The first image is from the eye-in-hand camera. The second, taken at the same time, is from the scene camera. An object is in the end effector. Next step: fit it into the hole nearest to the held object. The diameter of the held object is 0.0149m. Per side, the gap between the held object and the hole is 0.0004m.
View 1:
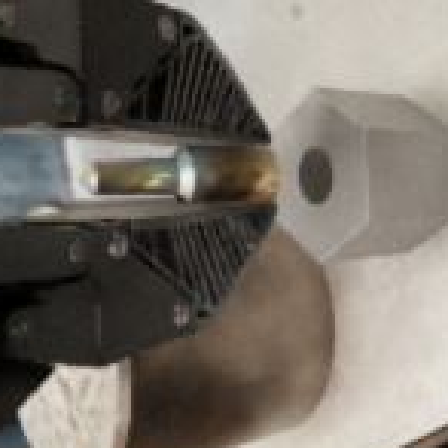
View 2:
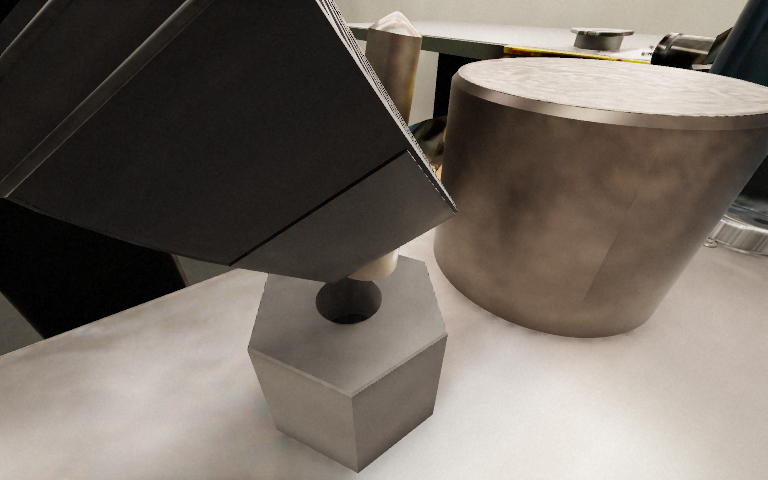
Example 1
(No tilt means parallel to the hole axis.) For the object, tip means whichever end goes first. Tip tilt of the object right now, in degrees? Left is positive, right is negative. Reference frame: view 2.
+8°

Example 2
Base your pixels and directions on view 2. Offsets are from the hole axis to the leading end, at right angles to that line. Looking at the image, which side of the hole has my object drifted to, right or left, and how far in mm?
Right, 3 mm

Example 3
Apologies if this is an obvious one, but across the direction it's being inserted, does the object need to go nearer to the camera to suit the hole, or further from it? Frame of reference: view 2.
further
